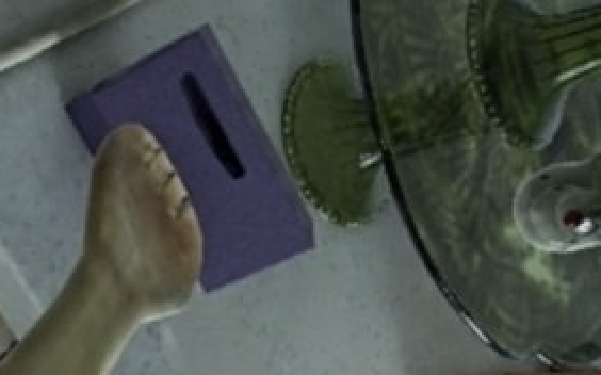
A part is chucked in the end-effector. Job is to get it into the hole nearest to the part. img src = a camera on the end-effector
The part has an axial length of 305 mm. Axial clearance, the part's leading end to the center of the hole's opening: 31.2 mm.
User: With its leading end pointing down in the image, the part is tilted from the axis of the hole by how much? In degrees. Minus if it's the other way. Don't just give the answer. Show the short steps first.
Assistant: Leading end at (171, 171)
50 mm back along its center line: (144, 213)
If it were straight, that would be at (148, 216)
The difference has a component of 2.9 px up in the image
At about 3.08 px/mm, that's 2.9 / 3.08 = 0.9 mm
Its rear end leans asin(0.9 / 50) = 1° that way, so its leading end points down in the image
Answer: +1

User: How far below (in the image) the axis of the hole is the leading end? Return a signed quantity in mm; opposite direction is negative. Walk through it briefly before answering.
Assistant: Leading end at (171, 171), hole at (210, 128)
Gap along the axis ≈ 31.2 mm
Pushed straight in, it lands at (182, 150)
Its miss has a component of 24.2 px down in the image
Scale that way ≈ 2.46 px/mm
Offset = 24.2 / 2.46 = 9.8 mm
Answer: +9.8

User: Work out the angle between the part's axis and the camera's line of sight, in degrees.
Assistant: 17

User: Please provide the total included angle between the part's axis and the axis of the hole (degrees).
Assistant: 2
